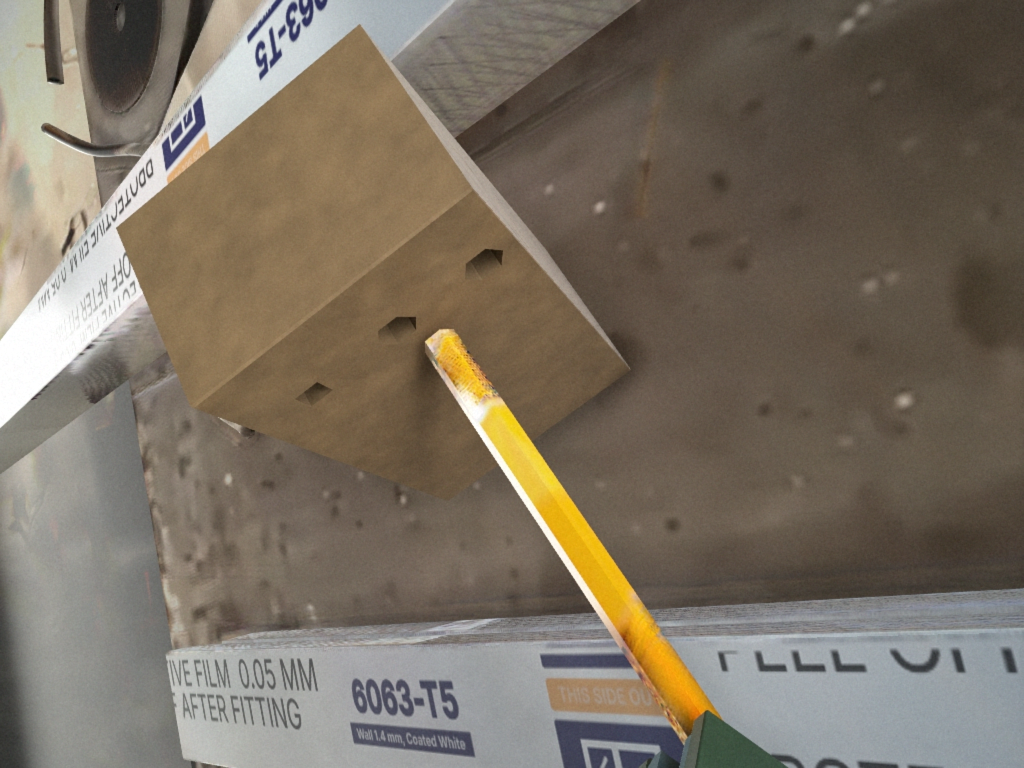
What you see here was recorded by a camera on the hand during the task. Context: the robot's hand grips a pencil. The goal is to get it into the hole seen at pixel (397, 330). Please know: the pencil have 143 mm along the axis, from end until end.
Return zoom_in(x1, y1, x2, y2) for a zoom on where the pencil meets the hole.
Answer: zoom_in(350, 260, 530, 440)
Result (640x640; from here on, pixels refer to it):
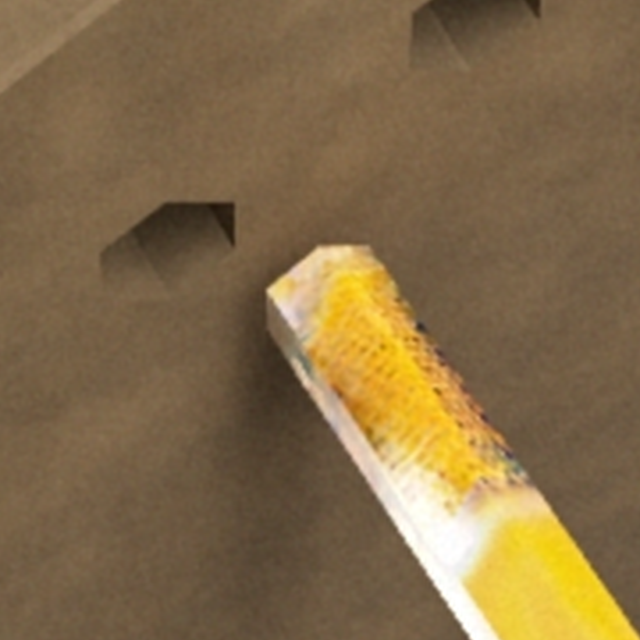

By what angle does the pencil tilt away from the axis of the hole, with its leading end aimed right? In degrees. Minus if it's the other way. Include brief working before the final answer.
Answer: Leading end at [318, 287]
20 mm back along its center line: [481, 530]
If it were straight, that would be at [468, 540]
The difference has a component of 15.6 px right
At about 17.03 px/mm, that's 15.6 / 17.03 = 0.9 mm
Its back end leans asin(0.9 / 20) = 3° that way, so its leading end points left
So: -3

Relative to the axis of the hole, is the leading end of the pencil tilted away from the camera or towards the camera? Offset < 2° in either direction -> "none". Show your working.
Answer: Leading end at [318, 287]
20 mm back along its center line: [481, 530]
If it were straight, that would be at [468, 540]
The difference has a component of 2.1 px towards the camera
At about 7.25 px/mm, that's 2.1 / 7.25 = 0.3 mm
Its back end leans asin(0.3 / 20) = 1° that way, so its leading end points away from the camera
So: none

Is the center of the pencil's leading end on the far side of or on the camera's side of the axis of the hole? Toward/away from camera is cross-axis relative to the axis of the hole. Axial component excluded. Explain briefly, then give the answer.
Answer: Leading end at [318, 287], hole at [168, 251]
Gap along the axis ≈ 3.4 mm
Pushed straight in, it lands at [293, 247]
Its miss has a component of 58.2 px away from the camera
Scale that way ≈ 8.69 px/mm
Offset = 58.2 / 8.69 = 6.7 mm
So: far side

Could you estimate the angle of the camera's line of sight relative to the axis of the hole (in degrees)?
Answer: 58

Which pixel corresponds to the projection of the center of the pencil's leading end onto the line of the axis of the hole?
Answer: [192, 293]
